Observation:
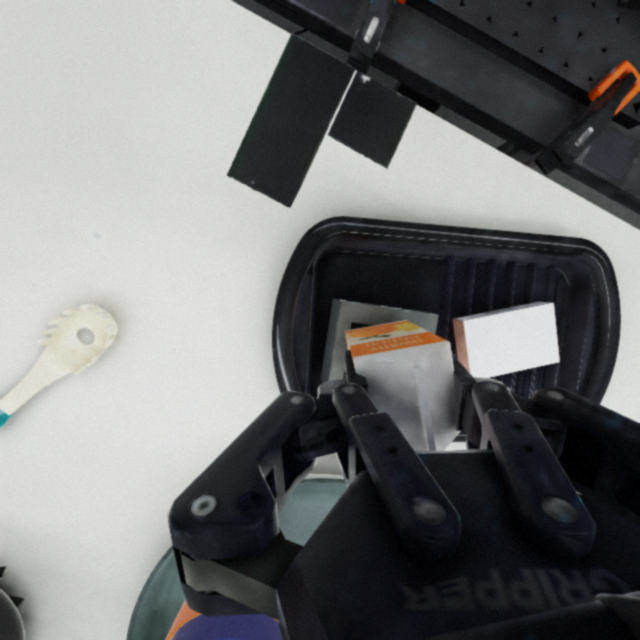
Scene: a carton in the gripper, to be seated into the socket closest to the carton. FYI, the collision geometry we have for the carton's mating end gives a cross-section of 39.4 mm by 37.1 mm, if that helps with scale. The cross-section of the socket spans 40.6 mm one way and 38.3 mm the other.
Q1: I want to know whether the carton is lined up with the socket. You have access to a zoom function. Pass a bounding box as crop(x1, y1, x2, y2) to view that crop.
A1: crop(300, 300, 550, 550)
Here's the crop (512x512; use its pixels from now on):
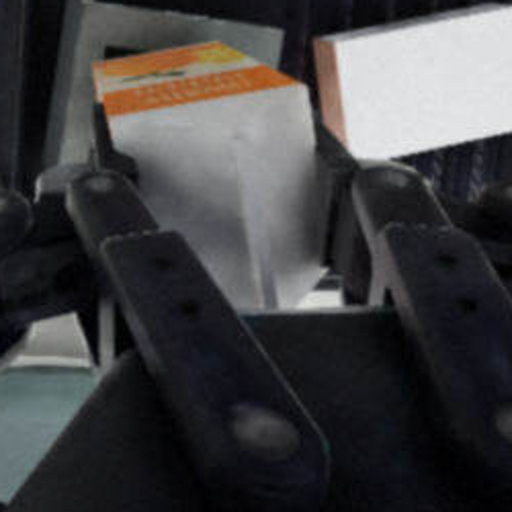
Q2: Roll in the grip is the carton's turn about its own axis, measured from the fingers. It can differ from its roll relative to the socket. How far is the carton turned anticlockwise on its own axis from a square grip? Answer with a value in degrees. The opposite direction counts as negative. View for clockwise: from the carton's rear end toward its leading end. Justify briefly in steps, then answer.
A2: Across its leading end, its midline runs from (101, 121) to (227, 99)
Square in the fingers, that would run from (100, 111) to (228, 108)
So it's rolled about 9° anticlockwise
Answer: 9
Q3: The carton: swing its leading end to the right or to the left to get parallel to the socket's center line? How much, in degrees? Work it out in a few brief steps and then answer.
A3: Leading end at (164, 110)
50 mm back along its center line: (195, 153)
If it were straight, that would be at (224, 151)
The difference has a component of 28.6 px to the left
At about 4.08 px/mm, that's 28.6 / 4.08 = 7.0 mm
Its rear end leans asin(7.0 / 50) = 8° that way, so its leading end points to the right
Answer: Left, 8°
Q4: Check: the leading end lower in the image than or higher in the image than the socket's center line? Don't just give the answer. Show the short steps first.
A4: Leading end at (164, 110), socket at (157, 112)
Gap along the axis ≈ 8.3 mm
Pushed straight in, it lands at (156, 105)
Its miss has a component of 7.5 px toward the top of the picture
Scale that way ≈ 3.08 px/mm
Offset = 7.5 / 3.08 = 2.4 mm
Answer: Higher
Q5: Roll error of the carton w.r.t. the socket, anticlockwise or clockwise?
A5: Anticlockwise
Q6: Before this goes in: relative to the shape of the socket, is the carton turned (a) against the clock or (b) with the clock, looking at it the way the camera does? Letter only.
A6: a
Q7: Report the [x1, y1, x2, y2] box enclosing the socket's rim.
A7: [86, 45, 227, 177]
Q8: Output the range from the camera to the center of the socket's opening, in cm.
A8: 22.8 cm
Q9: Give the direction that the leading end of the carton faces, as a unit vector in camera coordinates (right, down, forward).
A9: [0.03, -0.11, 0.99]
